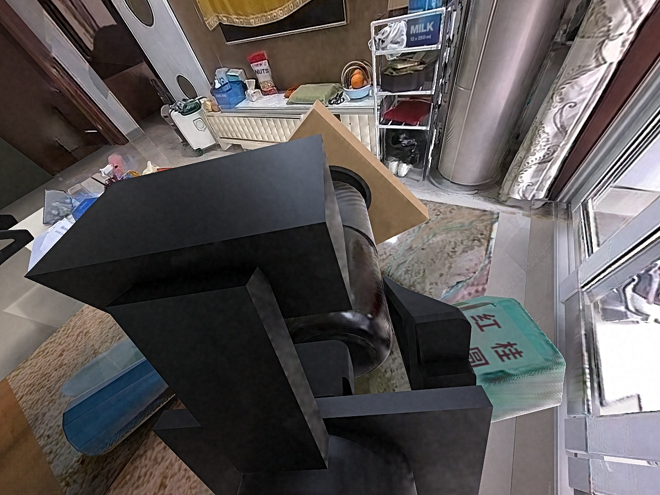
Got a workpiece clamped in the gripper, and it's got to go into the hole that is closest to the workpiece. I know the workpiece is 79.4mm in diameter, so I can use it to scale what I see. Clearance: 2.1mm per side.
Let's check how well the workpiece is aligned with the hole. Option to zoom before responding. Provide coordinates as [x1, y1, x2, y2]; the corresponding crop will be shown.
[190, 110, 470, 390]
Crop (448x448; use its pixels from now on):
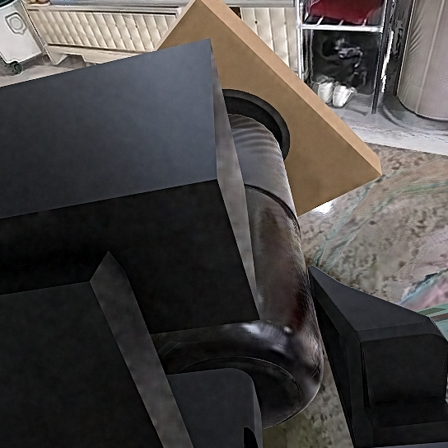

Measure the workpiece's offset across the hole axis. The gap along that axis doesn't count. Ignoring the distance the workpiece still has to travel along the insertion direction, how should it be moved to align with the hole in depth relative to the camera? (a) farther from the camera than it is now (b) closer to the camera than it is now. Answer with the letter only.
a

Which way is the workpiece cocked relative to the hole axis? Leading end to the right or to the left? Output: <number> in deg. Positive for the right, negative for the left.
-4.9

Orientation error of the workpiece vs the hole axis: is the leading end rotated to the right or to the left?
left

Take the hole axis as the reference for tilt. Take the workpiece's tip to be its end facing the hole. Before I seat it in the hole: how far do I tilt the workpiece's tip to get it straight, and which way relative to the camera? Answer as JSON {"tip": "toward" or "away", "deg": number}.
{"tip": "toward", "deg": 19.4}

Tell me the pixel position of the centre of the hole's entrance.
(229, 141)

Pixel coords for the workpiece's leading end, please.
(229, 165)

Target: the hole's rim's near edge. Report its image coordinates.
(238, 97)

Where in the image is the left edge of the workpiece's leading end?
(176, 157)

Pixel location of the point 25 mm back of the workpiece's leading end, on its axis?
(229, 182)

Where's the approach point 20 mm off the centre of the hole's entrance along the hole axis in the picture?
(226, 159)

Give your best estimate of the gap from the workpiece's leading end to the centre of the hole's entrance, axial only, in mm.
27.8 mm

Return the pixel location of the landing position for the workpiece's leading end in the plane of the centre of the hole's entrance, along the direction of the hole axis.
(233, 140)

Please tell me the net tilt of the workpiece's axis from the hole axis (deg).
20.0°
